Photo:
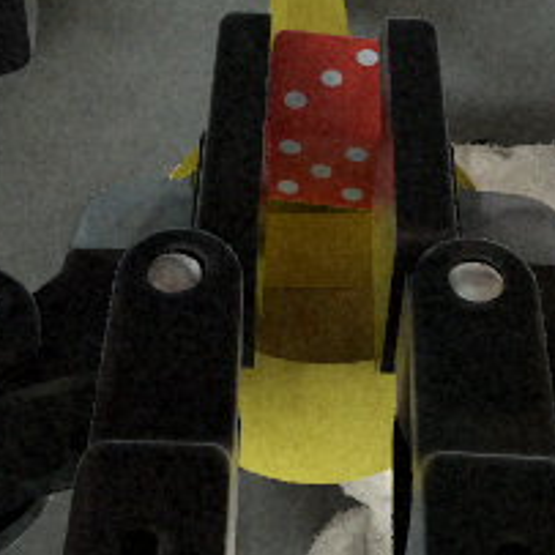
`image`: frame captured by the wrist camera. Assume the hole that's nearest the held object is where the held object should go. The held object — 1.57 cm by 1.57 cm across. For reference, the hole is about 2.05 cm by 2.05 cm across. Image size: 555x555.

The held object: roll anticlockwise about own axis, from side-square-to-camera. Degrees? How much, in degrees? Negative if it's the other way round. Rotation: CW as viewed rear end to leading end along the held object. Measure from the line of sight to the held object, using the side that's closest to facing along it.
-3

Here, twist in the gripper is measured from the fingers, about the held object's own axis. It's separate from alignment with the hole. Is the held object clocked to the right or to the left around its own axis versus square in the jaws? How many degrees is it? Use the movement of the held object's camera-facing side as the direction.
Left, 5°

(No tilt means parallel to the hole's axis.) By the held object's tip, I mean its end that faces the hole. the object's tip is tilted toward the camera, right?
no

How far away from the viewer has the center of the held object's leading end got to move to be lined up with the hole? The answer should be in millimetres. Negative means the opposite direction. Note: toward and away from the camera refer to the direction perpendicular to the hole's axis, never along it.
-2

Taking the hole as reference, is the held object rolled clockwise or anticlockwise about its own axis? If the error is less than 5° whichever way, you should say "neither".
Clockwise

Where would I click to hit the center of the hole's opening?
(323, 223)

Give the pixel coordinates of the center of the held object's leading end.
(325, 158)

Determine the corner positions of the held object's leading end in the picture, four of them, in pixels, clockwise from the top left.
(273, 103), (391, 117), (382, 216), (255, 201)

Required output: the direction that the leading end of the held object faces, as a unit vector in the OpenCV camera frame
[-0.05, 0.72, 0.69]

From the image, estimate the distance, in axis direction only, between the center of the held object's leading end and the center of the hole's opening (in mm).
9 mm

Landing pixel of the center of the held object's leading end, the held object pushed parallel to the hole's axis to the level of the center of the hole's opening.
(322, 209)

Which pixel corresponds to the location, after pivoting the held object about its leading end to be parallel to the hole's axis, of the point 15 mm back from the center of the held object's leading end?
(331, 69)

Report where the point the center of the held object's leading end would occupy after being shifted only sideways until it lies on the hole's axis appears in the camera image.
(326, 171)

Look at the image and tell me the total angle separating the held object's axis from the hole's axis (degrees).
8°
